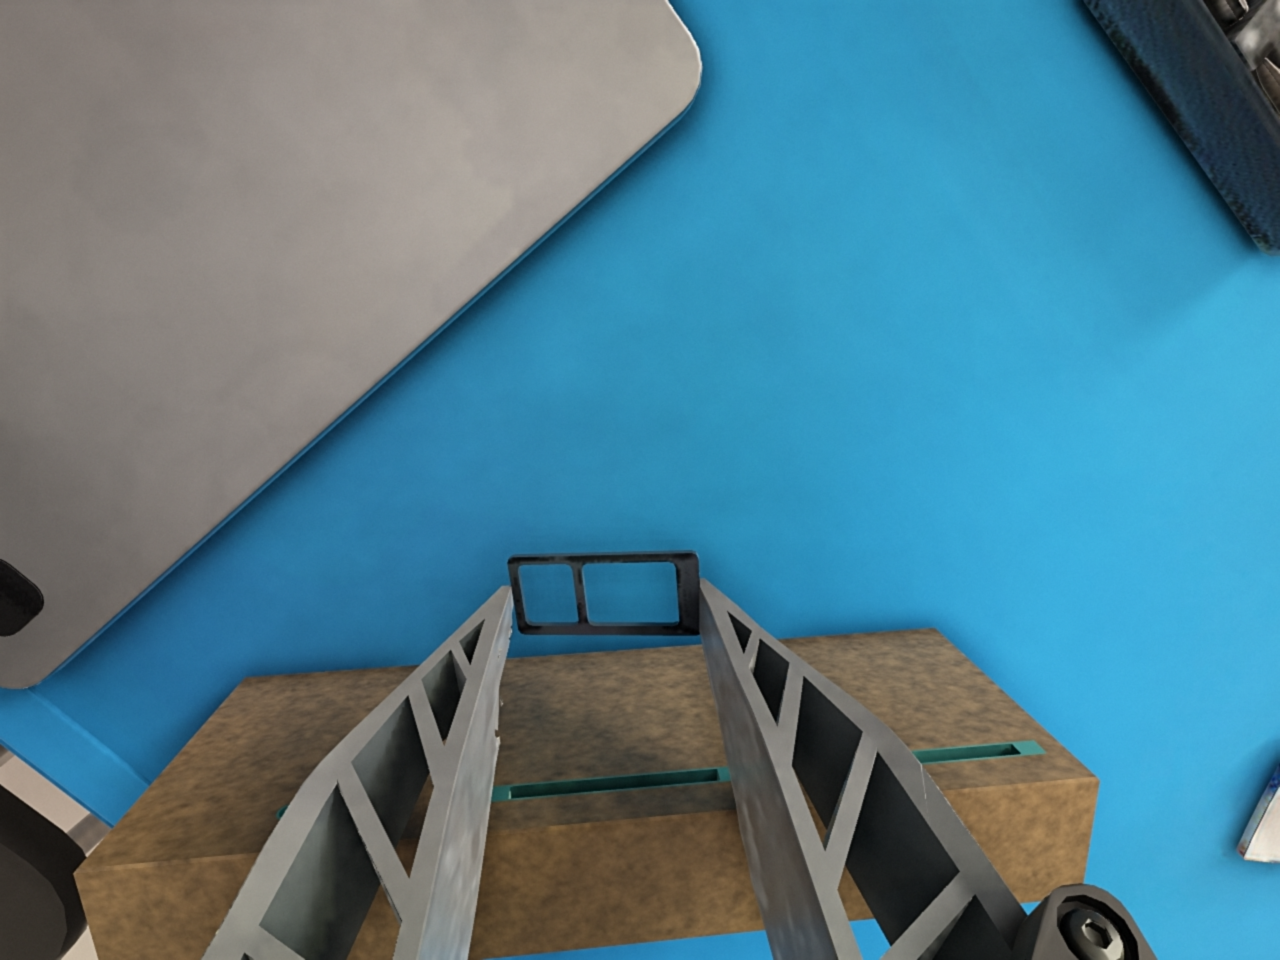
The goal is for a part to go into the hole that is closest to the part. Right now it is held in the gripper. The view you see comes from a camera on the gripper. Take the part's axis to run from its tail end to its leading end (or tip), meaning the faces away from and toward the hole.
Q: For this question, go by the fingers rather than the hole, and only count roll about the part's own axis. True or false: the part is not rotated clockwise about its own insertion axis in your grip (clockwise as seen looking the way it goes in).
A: False
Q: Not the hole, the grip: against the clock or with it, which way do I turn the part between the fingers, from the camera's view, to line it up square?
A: against
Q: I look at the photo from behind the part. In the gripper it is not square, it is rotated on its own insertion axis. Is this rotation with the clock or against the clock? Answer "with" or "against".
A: with
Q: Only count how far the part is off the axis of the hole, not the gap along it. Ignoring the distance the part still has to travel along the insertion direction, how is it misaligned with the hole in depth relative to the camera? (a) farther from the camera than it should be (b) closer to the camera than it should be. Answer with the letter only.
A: a
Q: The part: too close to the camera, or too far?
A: Too far
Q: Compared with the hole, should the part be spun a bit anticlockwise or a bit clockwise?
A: anticlockwise
